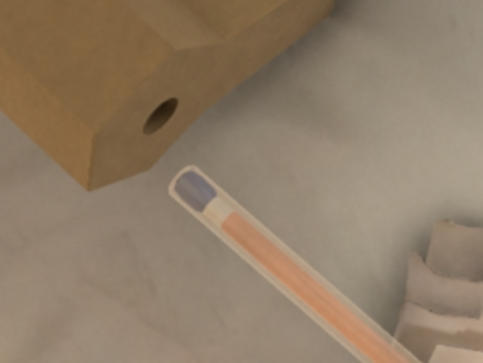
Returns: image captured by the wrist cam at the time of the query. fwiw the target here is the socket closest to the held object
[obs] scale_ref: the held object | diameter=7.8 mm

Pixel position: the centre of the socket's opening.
(160, 116)
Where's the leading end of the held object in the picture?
(179, 177)
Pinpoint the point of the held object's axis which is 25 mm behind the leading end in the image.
(271, 257)
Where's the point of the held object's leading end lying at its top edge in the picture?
(192, 163)
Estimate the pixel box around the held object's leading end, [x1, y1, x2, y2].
[166, 163, 192, 192]
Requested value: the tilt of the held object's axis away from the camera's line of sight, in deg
75
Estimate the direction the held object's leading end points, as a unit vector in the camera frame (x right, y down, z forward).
[-0.76, -0.65, 0.06]
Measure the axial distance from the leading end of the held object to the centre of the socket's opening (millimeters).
11.1
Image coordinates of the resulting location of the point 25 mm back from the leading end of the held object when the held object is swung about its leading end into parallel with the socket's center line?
(269, 260)
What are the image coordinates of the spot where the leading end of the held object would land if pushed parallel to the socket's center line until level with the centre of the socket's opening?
(140, 141)
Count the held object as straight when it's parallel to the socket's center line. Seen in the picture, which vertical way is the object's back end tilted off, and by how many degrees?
Up, 2°
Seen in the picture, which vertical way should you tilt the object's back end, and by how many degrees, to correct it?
Down, 2°
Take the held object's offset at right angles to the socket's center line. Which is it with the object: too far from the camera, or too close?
Too far from the camera, 1.5 mm.
